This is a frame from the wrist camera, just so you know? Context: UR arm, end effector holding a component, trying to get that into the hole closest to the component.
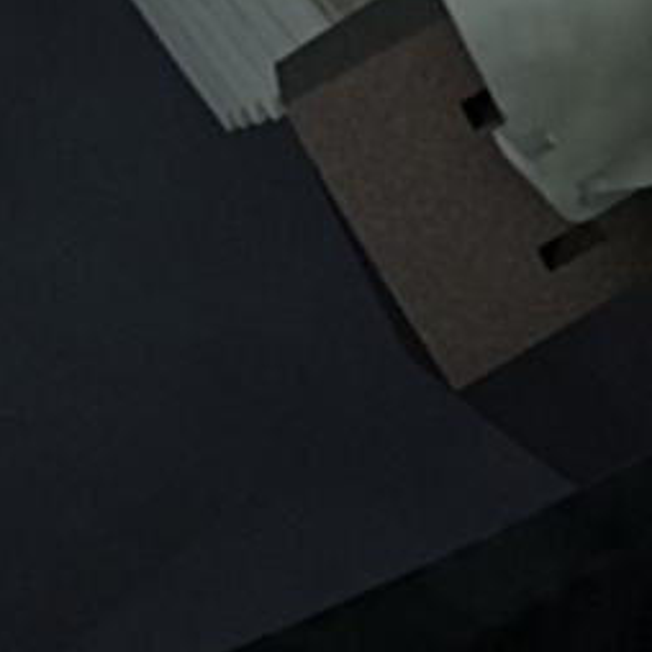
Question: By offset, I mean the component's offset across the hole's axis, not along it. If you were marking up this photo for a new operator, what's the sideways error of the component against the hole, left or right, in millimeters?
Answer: Right, 3.1 mm
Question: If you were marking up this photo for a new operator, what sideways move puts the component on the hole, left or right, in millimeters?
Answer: Left, 3.1 mm
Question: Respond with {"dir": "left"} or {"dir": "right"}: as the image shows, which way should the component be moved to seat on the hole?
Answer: {"dir": "left"}
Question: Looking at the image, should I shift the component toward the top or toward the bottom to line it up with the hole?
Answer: Shift it toward the top of the image.
